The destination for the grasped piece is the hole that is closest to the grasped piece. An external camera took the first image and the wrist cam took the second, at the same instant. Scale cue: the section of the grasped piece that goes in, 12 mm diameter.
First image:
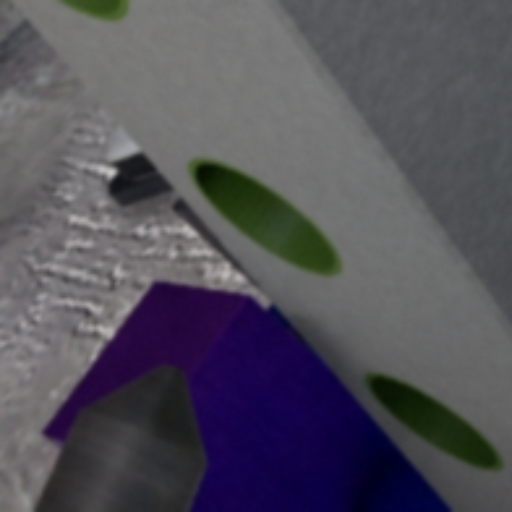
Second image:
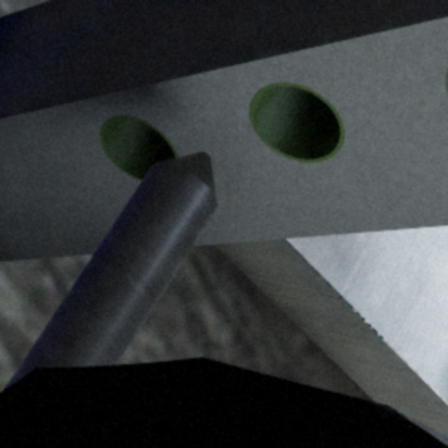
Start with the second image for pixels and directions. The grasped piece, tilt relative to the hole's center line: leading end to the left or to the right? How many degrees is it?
right, 1°

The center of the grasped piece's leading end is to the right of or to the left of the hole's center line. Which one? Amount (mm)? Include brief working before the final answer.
Leading end at [205, 155], hole at [296, 123]
Gap along the axis ≈ 13.0 mm
Pushed straight in, it lands at [240, 100]
Its miss has a component of 59.5 px to the left
Scale that way ≈ 6.33 px/mm
Offset = 59.5 / 6.33 = 9.4 mm
Final answer: left, 9.4 mm

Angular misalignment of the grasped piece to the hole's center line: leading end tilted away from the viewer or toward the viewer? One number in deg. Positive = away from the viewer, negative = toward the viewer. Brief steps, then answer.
If it were straight, the grasped piece would be seen about 51° from end-on
It's seen about 64° from end-on
Its back end leans 64 - 51 = 13° away from the viewer, so its leading end points toward the viewer
Final answer: -13
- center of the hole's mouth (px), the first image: [264, 218]
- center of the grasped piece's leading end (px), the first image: [173, 368]
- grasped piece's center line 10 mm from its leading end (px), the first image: [125, 478]
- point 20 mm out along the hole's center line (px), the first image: [122, 413]
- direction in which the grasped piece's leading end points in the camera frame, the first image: [0.36, -0.85, 0.39]
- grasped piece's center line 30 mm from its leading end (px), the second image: [102, 312]
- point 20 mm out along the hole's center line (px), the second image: [242, 213]
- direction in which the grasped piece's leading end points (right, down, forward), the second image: [0.54, -0.83, 0.17]
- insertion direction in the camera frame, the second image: [0.49, -0.78, 0.39]
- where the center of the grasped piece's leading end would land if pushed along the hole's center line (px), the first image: [258, 250]

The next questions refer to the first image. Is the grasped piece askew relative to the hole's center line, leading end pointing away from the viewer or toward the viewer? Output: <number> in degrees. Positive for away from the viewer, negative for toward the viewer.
-2
